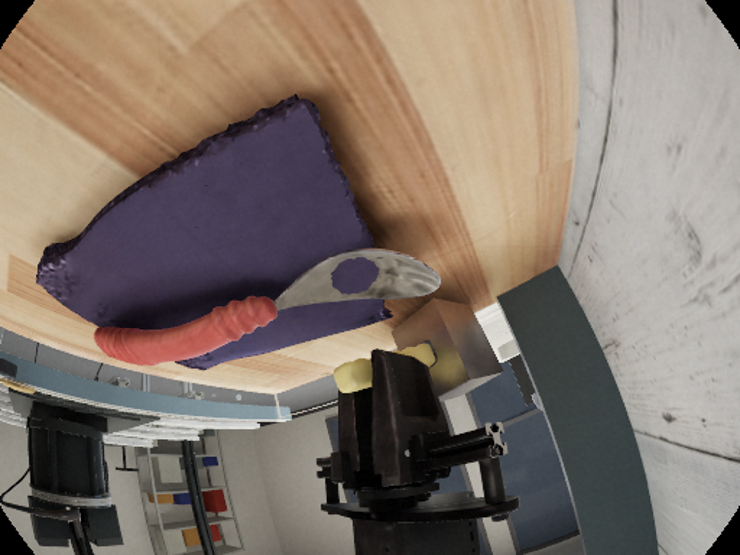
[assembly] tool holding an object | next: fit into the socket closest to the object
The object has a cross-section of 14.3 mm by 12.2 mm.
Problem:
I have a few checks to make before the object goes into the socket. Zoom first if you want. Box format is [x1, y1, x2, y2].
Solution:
[330, 270, 480, 420]
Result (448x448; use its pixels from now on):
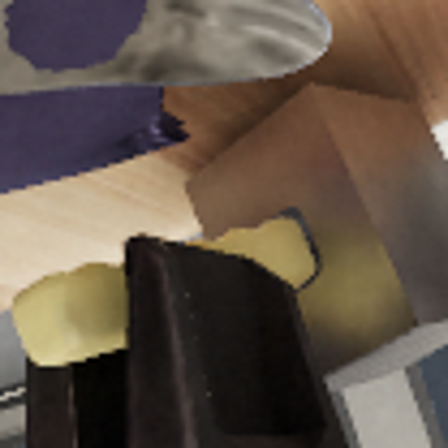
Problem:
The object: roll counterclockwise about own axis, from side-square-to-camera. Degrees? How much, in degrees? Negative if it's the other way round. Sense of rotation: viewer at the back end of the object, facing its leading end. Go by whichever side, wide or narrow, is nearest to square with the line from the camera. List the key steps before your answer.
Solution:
Across its leading end, its midline runs from [270, 230] to [297, 286]
Square to the camera, that would run from [275, 228] to [292, 289]
So it's rolled about 13° counterclockwise
Final answer: +13
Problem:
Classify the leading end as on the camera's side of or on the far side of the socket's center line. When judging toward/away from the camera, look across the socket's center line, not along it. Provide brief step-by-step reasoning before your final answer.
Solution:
Leading end at [284, 258], socket at [279, 259]
Gap along the axis ≈ 1.7 mm
Pushed straight in, it lands at [289, 258]
Its miss has a component of 10.8 px towards the camera
Scale that way ≈ 4.5 px/mm
Offset = 10.8 / 4.5 = 2.4 mm
Final answer: camera's side
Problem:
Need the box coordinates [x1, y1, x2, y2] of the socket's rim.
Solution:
[238, 207, 321, 308]
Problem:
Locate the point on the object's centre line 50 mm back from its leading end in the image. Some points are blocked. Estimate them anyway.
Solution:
[63, 315]
